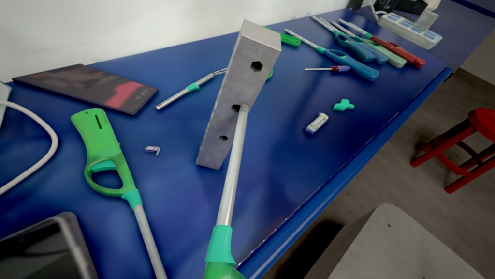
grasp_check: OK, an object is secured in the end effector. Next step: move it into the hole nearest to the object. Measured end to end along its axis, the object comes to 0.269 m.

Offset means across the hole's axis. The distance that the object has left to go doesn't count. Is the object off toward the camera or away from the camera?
toward the camera
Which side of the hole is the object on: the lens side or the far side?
the lens side
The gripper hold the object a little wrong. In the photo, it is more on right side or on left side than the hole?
Right side
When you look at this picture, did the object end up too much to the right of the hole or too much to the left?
right
